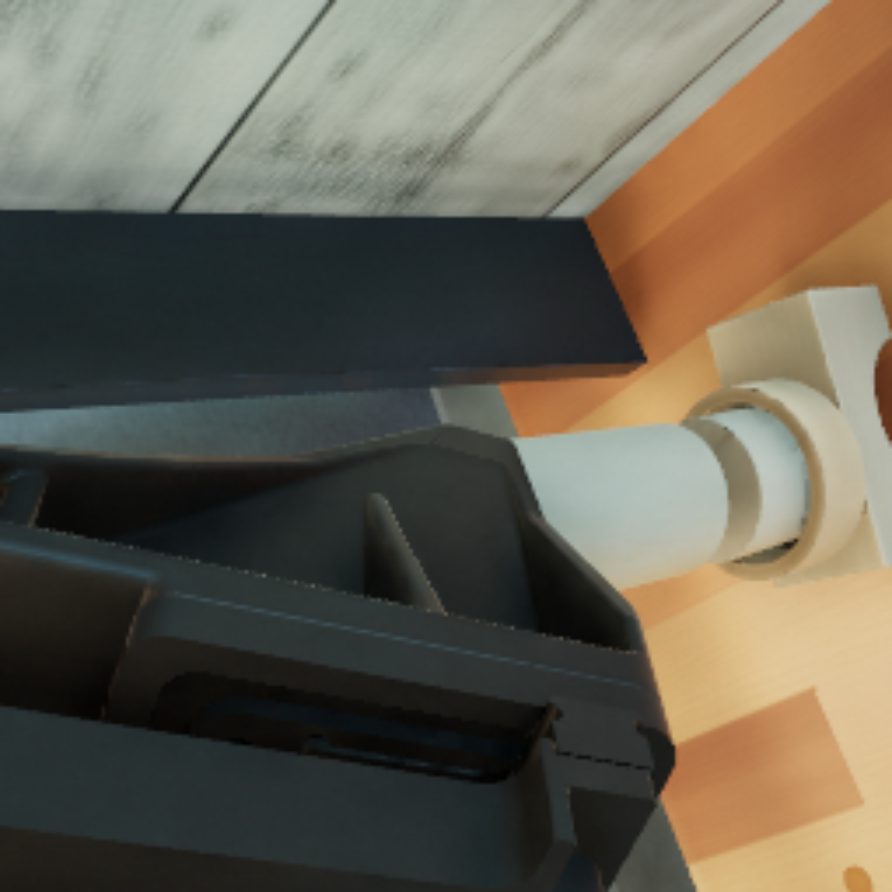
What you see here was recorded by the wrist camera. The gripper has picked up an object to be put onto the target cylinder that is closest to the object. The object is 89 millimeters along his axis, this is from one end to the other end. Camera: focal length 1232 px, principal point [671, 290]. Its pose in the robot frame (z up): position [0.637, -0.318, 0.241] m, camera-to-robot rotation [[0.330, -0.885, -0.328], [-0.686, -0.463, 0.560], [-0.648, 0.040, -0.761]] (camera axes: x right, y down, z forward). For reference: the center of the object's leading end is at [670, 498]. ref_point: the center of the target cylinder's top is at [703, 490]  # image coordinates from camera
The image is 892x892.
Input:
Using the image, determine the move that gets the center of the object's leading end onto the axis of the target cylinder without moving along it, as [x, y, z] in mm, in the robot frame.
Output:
[0.2, -0.6, 0.0]
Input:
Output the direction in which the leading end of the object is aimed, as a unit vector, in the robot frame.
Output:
[-0.05, -0.02, -1.00]
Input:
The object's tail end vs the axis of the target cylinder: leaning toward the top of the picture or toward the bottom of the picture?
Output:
up
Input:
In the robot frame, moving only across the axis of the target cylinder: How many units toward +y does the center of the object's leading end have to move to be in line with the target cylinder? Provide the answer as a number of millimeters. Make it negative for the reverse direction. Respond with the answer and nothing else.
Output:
-0.6
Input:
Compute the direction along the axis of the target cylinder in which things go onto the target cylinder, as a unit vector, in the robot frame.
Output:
[0.00, 0.00, -1.00]
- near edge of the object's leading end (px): [726, 483]
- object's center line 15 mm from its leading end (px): [616, 507]
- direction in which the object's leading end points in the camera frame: [0.65, 0.01, 0.76]
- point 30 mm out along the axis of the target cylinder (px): [597, 518]
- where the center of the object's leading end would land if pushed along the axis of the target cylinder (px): [700, 490]
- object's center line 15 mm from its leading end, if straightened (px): [616, 511]
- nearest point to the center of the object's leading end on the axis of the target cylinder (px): [672, 499]
